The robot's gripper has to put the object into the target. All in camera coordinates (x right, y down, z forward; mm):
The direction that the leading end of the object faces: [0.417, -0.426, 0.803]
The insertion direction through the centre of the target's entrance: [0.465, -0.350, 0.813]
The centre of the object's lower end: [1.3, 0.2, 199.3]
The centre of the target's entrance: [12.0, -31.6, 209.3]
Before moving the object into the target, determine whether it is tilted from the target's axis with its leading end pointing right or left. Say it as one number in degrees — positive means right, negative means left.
-3.0
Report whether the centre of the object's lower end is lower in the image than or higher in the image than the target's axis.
lower
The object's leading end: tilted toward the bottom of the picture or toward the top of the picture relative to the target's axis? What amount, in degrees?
4.2 degrees up
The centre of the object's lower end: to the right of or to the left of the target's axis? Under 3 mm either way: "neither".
neither
